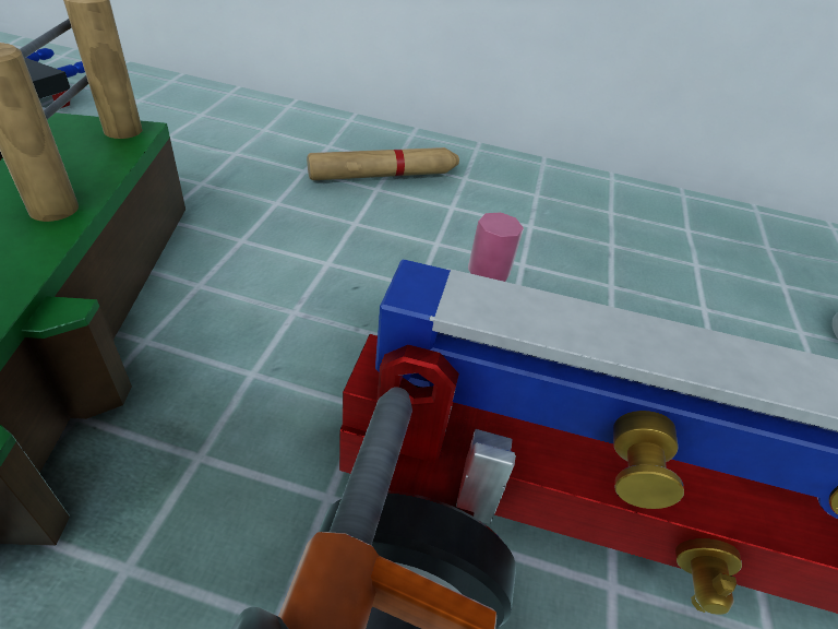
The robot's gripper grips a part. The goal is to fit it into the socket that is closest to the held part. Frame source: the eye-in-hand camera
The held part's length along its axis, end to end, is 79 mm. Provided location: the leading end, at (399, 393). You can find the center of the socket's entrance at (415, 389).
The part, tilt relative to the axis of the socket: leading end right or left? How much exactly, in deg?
left, 1 degree
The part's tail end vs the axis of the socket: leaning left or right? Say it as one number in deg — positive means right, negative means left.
1
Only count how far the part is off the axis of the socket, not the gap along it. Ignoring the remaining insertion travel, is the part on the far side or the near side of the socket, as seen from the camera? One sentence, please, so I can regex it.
It is on the near side.
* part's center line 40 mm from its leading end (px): (340, 566)
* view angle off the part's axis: 51 degrees
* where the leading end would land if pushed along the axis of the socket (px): (407, 370)
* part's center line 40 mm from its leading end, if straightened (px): (337, 566)
